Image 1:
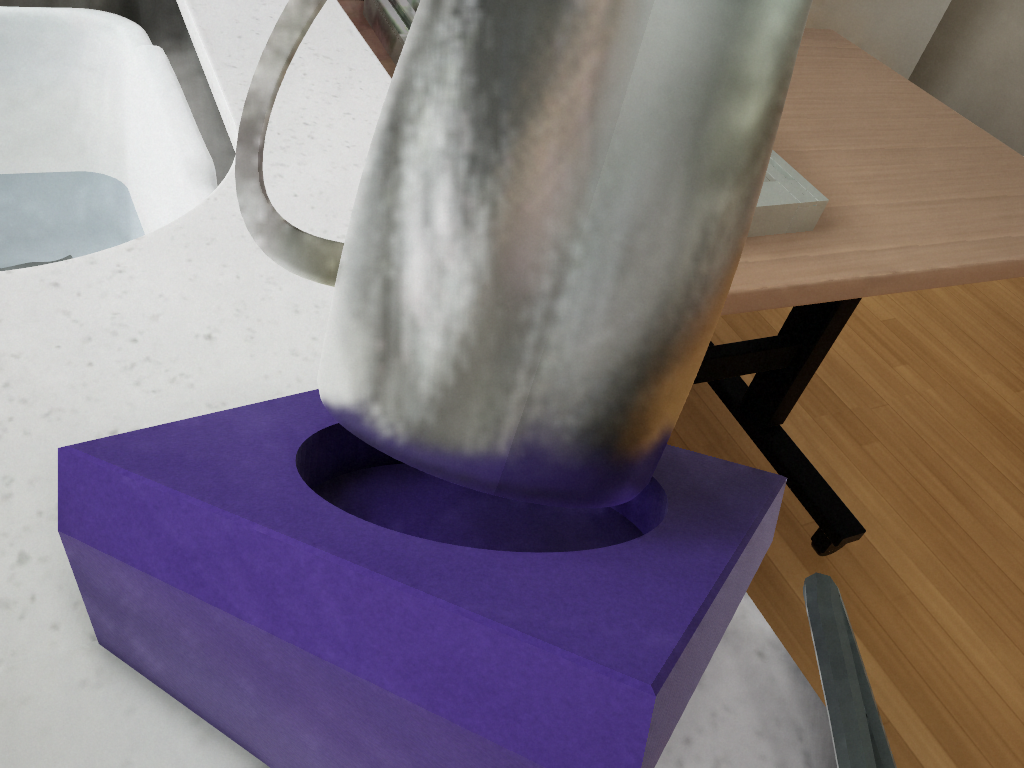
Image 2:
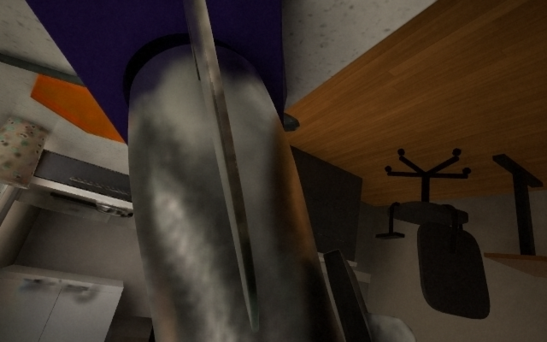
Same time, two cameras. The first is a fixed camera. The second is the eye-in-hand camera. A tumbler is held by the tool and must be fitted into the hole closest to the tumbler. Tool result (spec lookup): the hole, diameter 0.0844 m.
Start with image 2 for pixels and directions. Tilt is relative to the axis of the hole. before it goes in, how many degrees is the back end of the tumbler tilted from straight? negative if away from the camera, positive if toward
-8°
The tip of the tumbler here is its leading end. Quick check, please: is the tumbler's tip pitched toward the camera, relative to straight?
Yes
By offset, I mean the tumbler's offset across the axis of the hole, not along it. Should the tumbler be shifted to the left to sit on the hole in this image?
Yes
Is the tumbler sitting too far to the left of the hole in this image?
No
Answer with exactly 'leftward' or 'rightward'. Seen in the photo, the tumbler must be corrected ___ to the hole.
leftward
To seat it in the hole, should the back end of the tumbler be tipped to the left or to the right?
left
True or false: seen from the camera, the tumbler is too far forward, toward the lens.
True
